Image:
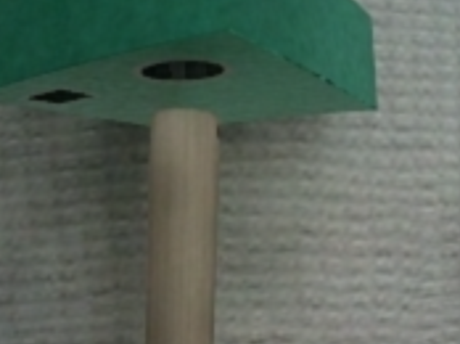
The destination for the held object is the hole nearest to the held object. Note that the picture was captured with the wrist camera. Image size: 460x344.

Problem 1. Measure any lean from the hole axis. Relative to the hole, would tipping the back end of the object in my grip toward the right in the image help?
Yes
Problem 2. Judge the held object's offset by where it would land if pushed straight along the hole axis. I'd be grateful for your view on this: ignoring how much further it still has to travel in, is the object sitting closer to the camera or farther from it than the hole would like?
closer
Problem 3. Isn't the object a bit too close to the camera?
Yes
